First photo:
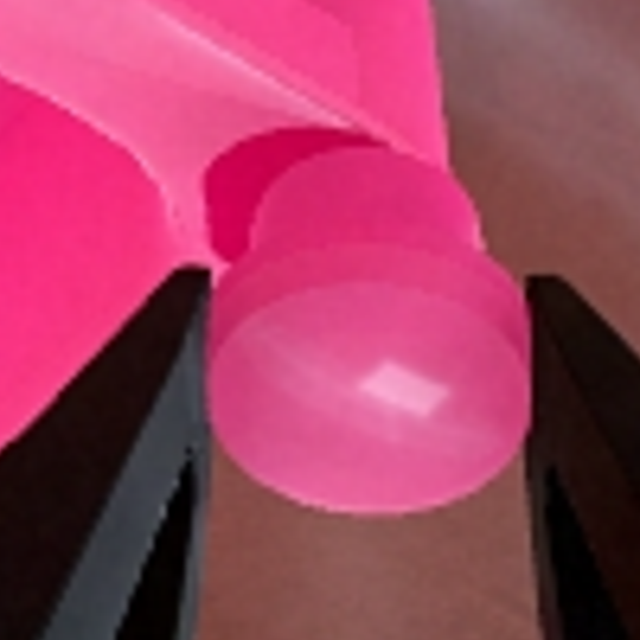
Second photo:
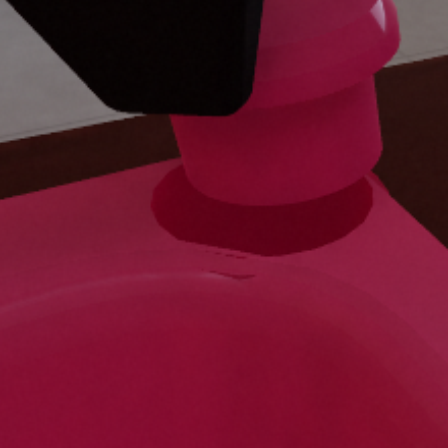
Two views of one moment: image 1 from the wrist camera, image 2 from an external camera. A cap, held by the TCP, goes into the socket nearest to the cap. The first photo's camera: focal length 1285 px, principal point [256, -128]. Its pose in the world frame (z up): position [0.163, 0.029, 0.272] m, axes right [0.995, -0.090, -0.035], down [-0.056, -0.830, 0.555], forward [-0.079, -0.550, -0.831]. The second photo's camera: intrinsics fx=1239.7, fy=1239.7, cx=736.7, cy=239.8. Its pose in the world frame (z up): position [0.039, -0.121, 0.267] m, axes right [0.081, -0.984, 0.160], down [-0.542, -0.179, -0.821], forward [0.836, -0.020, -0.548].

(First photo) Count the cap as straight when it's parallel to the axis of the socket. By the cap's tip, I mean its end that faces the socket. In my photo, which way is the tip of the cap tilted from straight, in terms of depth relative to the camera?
Away from the camera
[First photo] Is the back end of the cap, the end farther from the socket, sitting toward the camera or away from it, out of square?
Toward the camera
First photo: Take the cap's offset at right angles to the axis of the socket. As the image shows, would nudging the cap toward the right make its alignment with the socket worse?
Yes
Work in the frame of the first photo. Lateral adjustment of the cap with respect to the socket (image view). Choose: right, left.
Left
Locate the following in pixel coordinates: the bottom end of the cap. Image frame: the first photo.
[365, 237]
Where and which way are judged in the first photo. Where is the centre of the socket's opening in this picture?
[312, 212]
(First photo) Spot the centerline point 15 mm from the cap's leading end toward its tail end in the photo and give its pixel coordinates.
[367, 357]
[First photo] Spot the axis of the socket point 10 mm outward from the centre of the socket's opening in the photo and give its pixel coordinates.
[313, 295]
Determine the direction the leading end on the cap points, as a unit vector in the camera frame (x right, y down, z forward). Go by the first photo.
[0.07, -0.44, 0.89]
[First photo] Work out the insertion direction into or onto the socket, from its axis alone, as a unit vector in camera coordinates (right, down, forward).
[0.04, -0.55, 0.83]
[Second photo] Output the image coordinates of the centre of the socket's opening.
[265, 197]
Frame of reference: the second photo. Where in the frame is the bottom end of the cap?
[285, 155]
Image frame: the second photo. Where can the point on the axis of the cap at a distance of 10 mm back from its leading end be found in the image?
[270, 79]
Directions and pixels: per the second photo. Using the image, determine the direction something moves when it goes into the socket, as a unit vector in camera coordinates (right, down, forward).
[-0.16, 0.82, 0.55]
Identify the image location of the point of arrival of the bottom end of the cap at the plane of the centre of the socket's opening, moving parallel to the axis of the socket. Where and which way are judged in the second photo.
[286, 176]
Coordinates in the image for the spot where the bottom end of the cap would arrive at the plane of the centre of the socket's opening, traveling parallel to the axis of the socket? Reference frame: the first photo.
[364, 214]
